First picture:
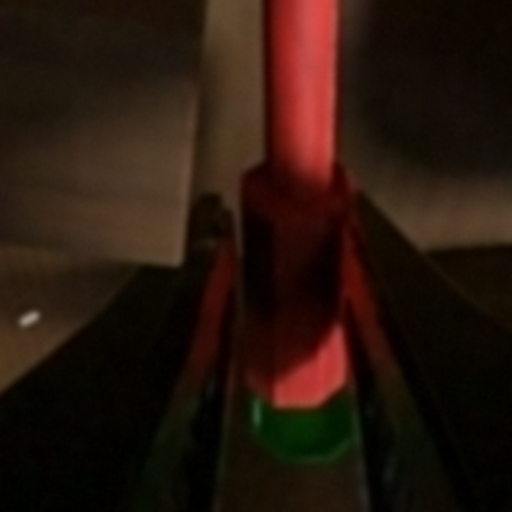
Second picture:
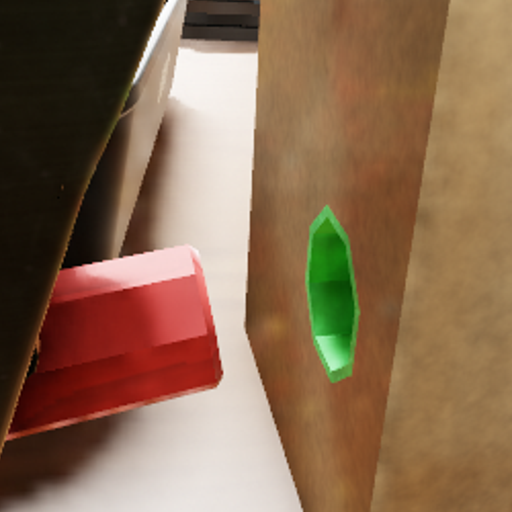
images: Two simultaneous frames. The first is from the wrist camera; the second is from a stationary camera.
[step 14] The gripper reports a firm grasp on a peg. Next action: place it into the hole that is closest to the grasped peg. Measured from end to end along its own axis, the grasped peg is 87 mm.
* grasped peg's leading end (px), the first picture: (294, 373)
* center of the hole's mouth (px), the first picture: (306, 412)
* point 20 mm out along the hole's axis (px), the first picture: (309, 349)
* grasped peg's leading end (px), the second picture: (210, 315)
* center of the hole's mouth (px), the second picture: (329, 294)
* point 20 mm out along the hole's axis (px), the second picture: (141, 310)
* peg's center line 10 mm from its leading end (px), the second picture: (109, 337)
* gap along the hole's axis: 13 mm
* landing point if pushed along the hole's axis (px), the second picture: (334, 304)
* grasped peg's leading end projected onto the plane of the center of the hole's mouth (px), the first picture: (293, 413)
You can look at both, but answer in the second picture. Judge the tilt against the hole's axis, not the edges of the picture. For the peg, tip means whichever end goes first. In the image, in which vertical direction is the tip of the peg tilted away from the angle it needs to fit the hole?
Up
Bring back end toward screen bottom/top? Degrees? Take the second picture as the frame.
Toward screen top, 7.8°
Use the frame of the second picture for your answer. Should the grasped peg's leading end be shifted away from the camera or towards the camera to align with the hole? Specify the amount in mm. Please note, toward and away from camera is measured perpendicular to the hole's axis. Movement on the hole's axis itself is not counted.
2 mm away
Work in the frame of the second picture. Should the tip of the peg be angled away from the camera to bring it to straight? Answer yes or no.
yes
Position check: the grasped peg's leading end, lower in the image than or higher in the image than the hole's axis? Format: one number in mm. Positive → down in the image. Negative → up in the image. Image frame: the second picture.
1
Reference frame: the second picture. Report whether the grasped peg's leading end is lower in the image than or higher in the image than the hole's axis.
lower
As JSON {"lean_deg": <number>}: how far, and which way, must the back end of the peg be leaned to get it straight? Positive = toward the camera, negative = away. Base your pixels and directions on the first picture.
{"lean_deg": 9.6}
